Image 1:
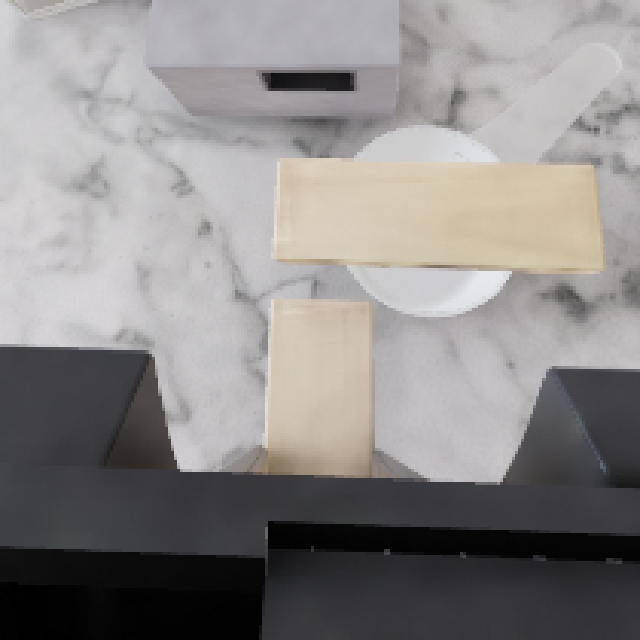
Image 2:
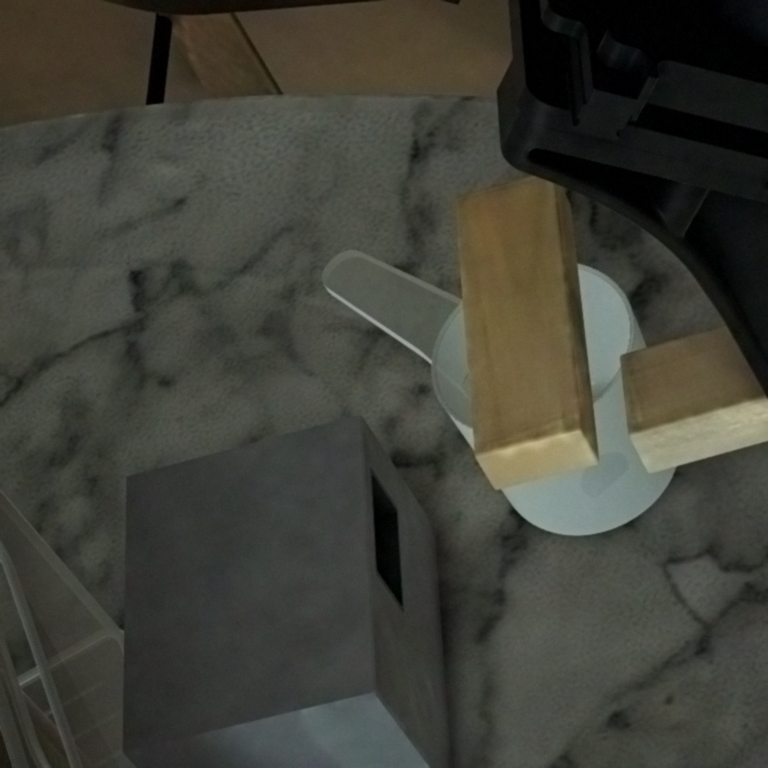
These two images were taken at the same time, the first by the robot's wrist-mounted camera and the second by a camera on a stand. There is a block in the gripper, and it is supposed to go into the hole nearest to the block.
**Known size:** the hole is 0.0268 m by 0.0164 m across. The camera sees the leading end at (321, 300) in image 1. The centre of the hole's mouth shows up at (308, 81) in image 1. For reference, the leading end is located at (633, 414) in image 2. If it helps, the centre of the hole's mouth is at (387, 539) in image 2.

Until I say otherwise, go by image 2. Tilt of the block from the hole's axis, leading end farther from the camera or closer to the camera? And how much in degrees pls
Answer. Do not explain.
farther, 1°

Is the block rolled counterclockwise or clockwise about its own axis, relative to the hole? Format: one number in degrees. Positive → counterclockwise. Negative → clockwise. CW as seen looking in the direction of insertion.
-5

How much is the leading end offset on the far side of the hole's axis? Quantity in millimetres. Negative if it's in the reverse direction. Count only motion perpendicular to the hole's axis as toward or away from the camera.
-6

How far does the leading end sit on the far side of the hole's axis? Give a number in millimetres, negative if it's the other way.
-6

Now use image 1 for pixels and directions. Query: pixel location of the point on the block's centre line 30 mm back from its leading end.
(318, 436)

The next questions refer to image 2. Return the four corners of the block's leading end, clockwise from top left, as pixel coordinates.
(618, 353), (638, 393), (648, 475), (627, 436)

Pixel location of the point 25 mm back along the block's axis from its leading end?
(742, 383)

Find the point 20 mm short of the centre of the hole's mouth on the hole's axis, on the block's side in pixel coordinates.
(469, 518)

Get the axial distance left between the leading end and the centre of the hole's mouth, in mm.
63 mm

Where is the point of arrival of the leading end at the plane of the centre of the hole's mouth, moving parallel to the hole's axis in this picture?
(365, 484)

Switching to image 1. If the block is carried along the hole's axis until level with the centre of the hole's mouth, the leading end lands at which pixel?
(328, 65)
